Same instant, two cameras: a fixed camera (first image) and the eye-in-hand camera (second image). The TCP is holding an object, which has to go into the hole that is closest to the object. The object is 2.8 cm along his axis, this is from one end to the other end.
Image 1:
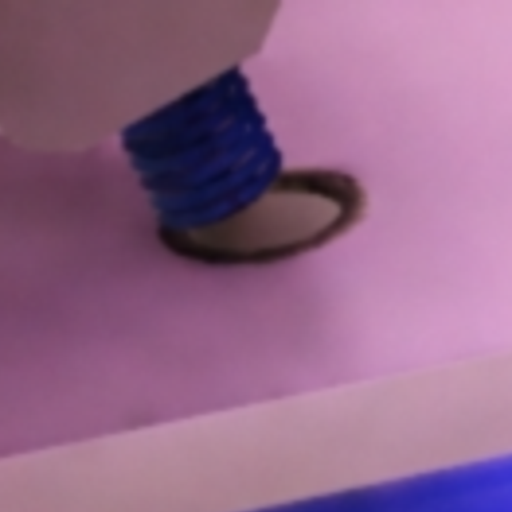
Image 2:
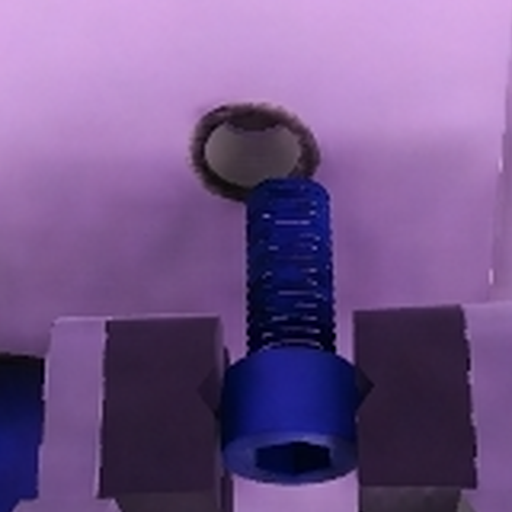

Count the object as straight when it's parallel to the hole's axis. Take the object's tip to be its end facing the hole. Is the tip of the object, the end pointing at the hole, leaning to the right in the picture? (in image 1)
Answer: Yes
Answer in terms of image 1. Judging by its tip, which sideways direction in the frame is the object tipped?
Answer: Right
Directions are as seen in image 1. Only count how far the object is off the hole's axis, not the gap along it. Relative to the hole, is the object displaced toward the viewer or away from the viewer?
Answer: Toward the viewer
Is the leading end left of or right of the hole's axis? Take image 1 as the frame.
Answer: Left
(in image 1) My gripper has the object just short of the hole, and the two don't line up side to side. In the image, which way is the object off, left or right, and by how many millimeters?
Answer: Left, 2 mm
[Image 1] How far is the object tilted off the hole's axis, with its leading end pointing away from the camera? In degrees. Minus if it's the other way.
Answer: +1
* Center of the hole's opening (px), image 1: (263, 215)
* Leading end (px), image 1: (221, 191)
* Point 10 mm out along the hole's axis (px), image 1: (237, 62)
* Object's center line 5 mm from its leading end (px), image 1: (188, 120)
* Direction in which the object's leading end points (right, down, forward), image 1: [0.34, 0.80, 0.50]
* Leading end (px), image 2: (287, 197)
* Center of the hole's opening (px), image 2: (252, 154)
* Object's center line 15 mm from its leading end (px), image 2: (288, 330)
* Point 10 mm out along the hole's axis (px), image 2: (250, 223)
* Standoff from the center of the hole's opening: 4 mm
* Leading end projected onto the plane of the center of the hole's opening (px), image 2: (287, 173)
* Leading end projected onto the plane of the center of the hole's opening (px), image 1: (230, 246)
